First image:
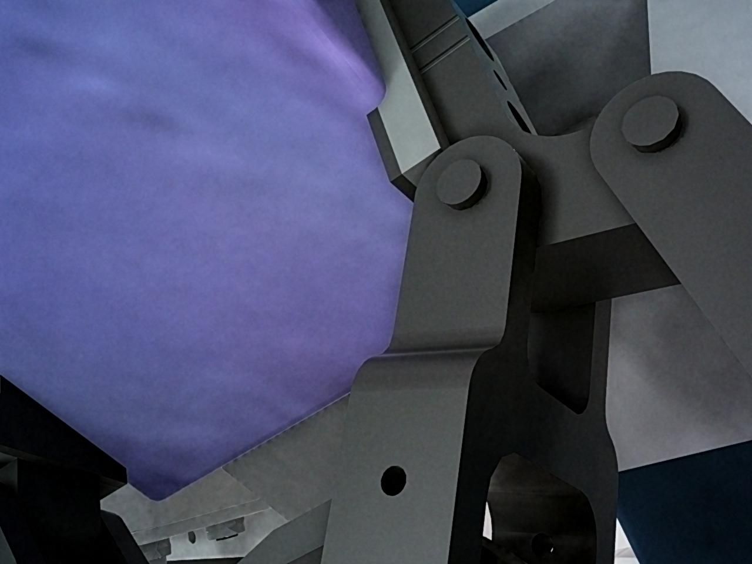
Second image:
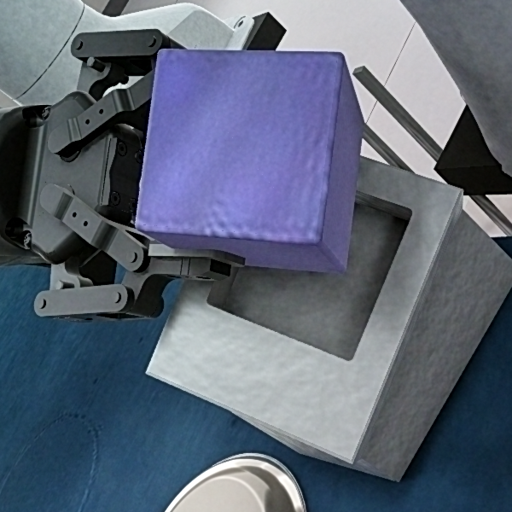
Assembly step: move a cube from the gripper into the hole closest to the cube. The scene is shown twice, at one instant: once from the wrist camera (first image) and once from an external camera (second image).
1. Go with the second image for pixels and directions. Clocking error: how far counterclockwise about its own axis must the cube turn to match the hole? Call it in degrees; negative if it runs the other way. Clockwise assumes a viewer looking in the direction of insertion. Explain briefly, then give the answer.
Across its leading end, its midline runs from (268, 267) to (286, 115)
Matched to the hole, that would run from (249, 263) to (306, 119)
So it's rolled about 15° counterclockwise
So: -15
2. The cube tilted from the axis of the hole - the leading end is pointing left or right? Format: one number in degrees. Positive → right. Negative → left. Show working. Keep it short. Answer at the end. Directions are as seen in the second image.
Leading end at (277, 191)
50 mm back along its center line: (251, 159)
If it were straight, that would be at (250, 158)
The difference has a component of 0.6 px right
At about 2.5 px/mm, that's 0.6 / 2.5 = 0.2 mm
Its rear end leans asin(0.2 / 50) = 0° that way
So: 0
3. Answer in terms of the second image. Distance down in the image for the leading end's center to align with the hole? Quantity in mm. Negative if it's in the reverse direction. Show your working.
Leading end at (277, 191), hole at (306, 257)
Gap along the axis ≈ 1.3 mm
Pushed straight in, it lands at (278, 191)
Its miss has a component of 67.5 px up in the image
Scale that way ≈ 2.2 px/mm
Offset = 67.5 / 2.2 = 30.7 mm
So: +30.7
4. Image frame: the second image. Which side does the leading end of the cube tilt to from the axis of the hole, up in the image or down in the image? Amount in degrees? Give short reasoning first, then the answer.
Leading end at (277, 191)
50 mm back along its center line: (251, 159)
If it were straight, that would be at (250, 158)
The difference has a component of 1.2 px down in the image
At about 2.51 px/mm, that's 1.2 / 2.51 = 0.5 mm
Its rear end leans asin(0.5 / 50) = 1° that way, so its leading end points up in the image
So: 1 degree up
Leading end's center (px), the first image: (333, 270)
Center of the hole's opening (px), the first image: (464, 141)
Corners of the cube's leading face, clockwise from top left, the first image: (210, 259), (477, 77), (540, 289), (154, 511)
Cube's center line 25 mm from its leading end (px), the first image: (238, 169)
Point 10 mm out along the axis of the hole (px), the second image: (302, 253)
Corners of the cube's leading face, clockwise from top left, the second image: (212, 112), (364, 118), (347, 274), (193, 261)
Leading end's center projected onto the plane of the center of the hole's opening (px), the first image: (337, 275)
